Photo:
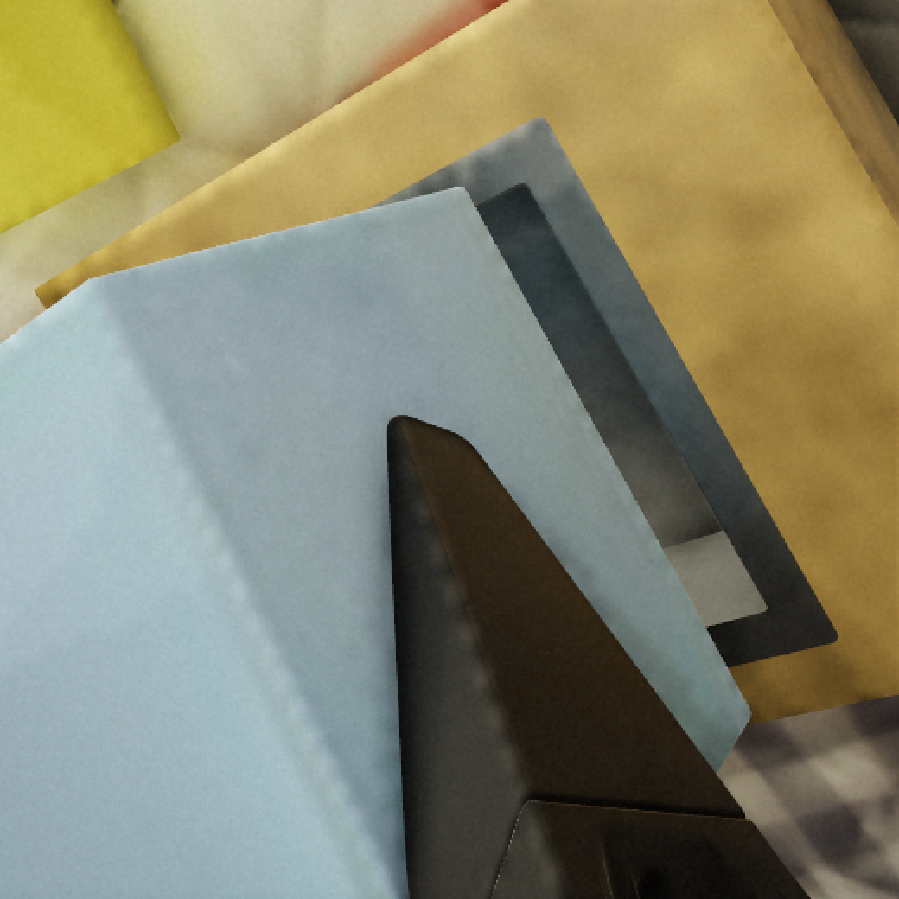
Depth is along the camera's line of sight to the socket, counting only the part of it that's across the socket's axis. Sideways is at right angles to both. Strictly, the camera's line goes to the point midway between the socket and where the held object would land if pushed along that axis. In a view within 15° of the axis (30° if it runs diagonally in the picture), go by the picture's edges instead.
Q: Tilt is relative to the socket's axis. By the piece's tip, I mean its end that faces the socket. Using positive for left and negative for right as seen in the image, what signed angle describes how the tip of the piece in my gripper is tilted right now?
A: -12°
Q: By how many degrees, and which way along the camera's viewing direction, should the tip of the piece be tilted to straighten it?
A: 5° toward the camera
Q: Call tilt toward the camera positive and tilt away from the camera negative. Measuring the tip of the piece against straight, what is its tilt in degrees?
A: -5°
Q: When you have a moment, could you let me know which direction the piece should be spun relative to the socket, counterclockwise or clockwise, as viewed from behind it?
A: Clockwise
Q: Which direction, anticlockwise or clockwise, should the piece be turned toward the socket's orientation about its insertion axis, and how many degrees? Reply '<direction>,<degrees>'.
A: clockwise,5
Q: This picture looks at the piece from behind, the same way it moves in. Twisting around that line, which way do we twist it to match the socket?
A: Clockwise.
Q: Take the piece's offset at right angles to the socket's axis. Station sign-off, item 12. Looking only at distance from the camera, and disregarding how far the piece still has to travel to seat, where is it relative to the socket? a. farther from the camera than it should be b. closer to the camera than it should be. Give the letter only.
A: b
